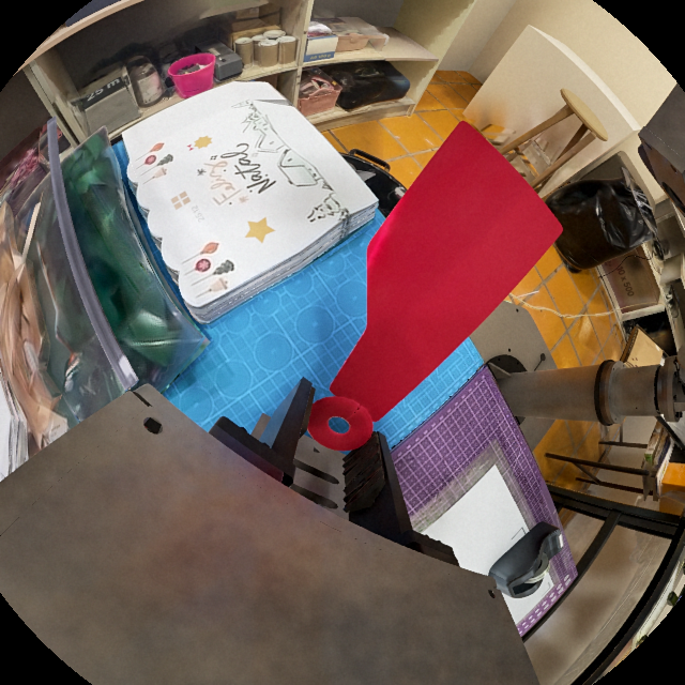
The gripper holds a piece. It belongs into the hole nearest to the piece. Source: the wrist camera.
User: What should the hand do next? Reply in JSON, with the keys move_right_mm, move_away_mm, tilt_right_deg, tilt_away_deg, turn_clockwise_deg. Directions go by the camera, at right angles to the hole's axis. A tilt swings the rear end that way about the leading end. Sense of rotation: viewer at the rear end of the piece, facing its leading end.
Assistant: {"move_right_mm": 3.0, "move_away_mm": 4.6, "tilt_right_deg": -1, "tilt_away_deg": 5, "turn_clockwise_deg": 0}
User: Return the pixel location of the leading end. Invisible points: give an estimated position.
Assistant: (323, 446)
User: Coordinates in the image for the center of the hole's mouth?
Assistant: (312, 470)
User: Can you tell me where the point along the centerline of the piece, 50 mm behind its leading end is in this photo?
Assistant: (369, 383)
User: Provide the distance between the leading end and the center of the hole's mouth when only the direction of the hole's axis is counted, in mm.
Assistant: 24 mm
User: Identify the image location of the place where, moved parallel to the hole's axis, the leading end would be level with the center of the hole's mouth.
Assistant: (305, 471)
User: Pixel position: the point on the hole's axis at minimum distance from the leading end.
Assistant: (330, 445)
